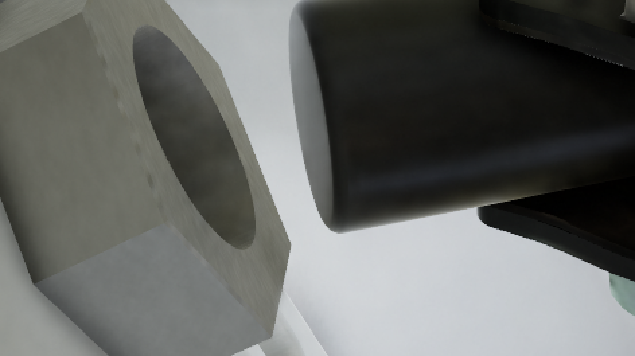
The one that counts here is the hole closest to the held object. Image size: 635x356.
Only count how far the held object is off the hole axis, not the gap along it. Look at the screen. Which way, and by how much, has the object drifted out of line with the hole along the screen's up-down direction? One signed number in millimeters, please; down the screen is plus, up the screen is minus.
+5.7 mm
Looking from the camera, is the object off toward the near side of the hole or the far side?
Near side
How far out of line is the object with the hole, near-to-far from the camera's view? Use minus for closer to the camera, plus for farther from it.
-4.3 mm
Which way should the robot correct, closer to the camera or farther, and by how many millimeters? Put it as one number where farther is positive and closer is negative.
+4.3 mm
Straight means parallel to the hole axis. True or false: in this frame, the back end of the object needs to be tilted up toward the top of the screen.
True
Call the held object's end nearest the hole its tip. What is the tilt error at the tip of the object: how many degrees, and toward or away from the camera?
21° toward the camera
